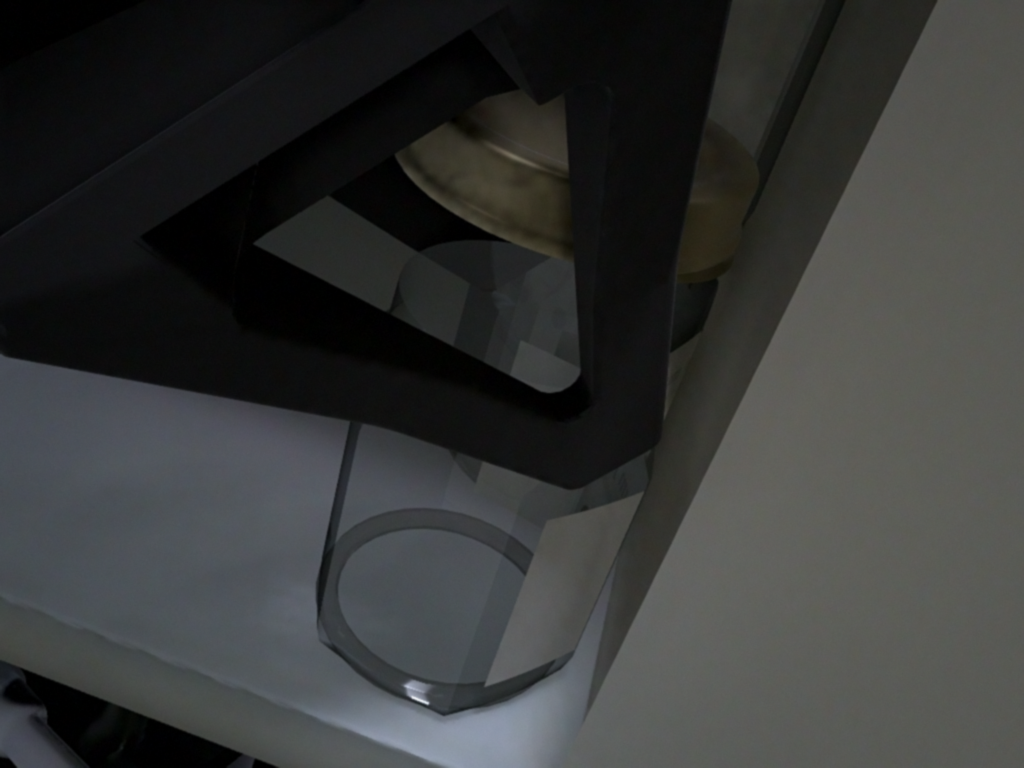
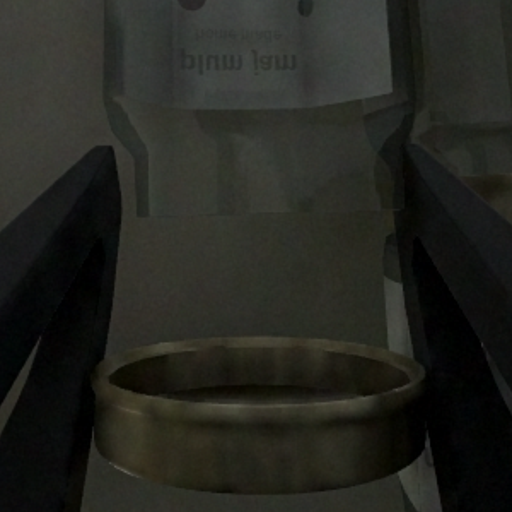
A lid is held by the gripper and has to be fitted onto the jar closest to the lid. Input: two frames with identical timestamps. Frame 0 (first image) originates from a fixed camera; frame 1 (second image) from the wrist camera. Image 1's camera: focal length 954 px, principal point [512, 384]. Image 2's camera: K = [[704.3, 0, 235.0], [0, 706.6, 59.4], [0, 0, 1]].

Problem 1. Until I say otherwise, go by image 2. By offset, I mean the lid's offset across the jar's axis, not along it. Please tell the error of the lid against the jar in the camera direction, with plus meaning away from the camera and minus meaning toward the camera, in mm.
-2.3 mm
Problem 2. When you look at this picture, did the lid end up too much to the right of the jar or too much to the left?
left
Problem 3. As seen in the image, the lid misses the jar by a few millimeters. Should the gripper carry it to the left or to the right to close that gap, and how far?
To the right, 2.4 mm
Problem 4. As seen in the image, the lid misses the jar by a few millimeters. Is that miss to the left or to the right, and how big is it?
To the left, 2.4 mm
